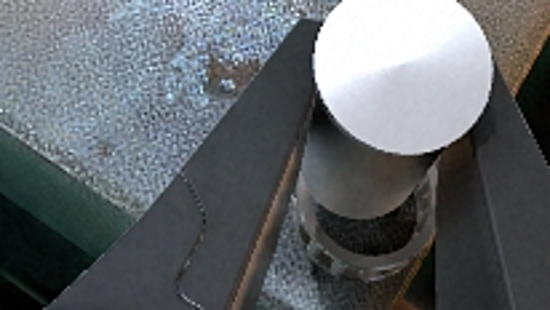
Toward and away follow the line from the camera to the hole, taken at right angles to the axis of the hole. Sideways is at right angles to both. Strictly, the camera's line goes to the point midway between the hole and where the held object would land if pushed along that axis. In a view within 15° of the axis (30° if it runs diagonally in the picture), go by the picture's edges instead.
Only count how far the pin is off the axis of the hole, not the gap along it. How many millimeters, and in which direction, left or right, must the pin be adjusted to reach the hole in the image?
4.5 mm, right
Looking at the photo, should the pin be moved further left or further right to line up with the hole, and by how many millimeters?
Further right, 4.5 mm
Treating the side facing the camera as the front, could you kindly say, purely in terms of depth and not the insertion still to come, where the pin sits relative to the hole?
Behind it
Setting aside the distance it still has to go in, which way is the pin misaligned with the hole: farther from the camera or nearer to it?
Farther
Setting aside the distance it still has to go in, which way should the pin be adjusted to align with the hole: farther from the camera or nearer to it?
Nearer
